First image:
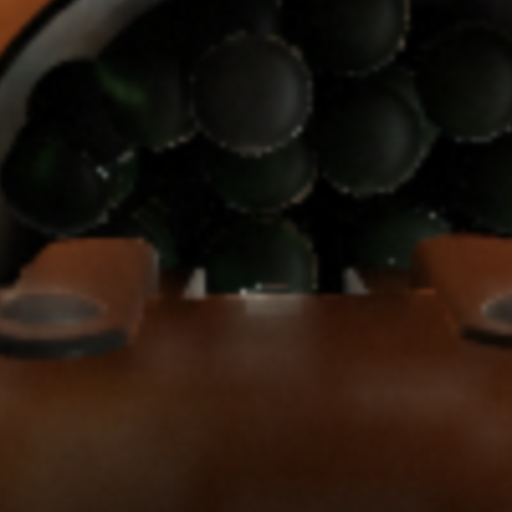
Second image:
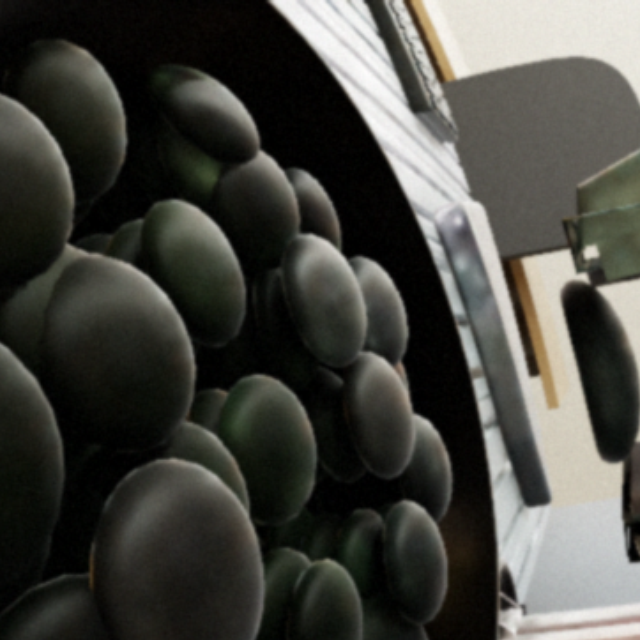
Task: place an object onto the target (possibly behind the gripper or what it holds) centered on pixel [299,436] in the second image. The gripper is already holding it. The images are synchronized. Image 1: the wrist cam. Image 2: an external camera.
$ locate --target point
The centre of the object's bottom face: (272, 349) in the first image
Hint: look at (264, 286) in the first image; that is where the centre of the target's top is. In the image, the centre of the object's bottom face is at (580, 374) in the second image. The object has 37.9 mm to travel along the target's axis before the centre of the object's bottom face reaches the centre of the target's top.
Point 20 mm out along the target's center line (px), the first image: (268, 321)
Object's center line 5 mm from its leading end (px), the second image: (622, 365)
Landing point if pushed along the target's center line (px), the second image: (294, 439)
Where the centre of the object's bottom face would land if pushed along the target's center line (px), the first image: (264, 277)

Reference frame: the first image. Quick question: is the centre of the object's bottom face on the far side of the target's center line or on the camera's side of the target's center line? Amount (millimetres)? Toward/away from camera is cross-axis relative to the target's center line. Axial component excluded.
Camera's side, 2 mm

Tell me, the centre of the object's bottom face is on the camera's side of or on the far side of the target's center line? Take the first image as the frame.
Camera's side
